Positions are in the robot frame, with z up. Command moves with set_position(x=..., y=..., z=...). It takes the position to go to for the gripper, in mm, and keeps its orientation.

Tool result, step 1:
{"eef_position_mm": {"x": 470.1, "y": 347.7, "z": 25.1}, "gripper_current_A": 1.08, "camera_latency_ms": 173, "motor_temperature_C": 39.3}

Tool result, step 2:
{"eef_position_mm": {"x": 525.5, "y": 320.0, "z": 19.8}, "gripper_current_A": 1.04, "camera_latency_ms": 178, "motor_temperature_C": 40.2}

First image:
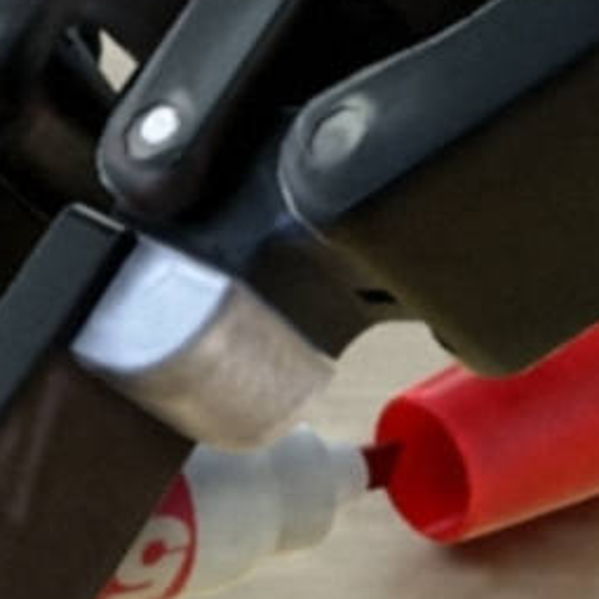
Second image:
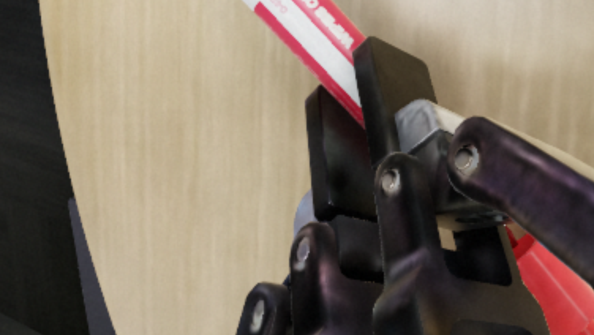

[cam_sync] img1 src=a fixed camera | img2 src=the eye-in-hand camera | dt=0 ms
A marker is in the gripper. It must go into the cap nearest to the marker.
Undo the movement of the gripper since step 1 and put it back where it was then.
set_position(x=470.1, y=347.7, z=25.1)

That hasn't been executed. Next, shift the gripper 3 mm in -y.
set_position(x=525.5, y=317.0, z=19.8)

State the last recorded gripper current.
1.04 A
